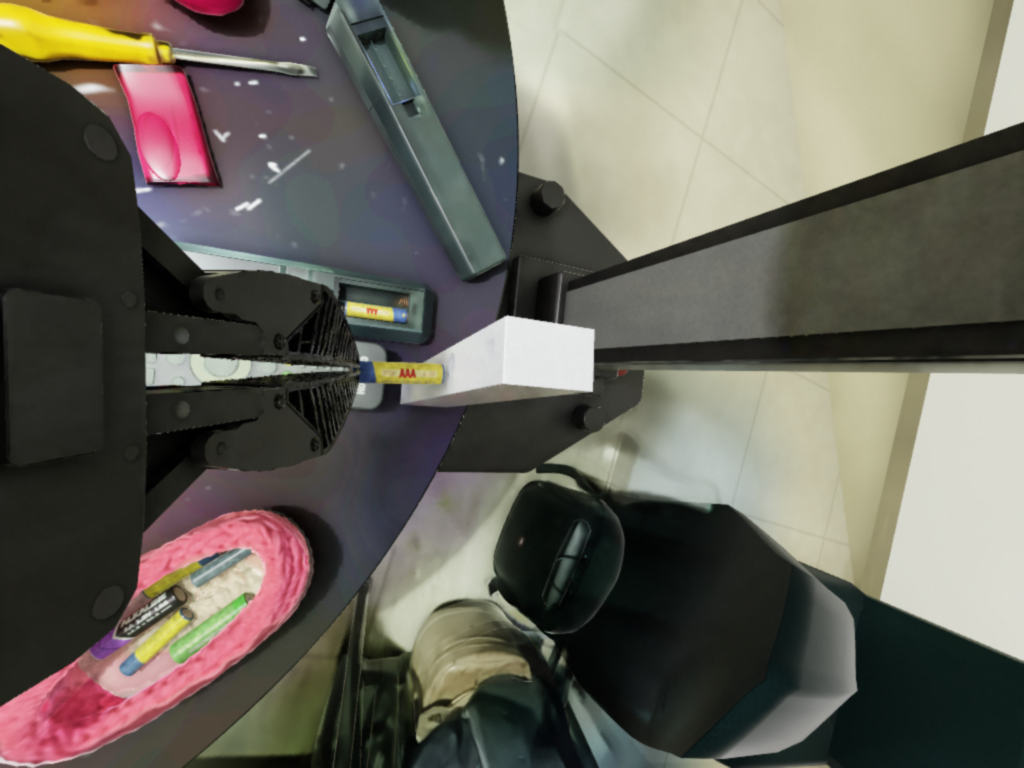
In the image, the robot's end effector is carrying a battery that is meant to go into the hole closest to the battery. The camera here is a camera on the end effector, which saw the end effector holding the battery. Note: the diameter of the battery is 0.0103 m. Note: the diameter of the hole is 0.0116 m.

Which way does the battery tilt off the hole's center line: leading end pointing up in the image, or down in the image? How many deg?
Up, 3.8°

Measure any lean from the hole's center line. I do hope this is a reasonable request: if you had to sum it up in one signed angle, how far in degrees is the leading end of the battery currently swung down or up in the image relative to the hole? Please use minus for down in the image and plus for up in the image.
+3.8°

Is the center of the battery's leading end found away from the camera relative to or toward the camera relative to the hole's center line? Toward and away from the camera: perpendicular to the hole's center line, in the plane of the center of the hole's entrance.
Away
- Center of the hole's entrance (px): (451, 364)
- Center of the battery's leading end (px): (442, 374)
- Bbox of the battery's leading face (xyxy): [440, 363, 445, 384]
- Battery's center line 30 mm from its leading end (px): (381, 372)
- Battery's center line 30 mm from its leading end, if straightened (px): (381, 368)
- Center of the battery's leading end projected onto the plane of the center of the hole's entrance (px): (446, 374)
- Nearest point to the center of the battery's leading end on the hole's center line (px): (447, 364)
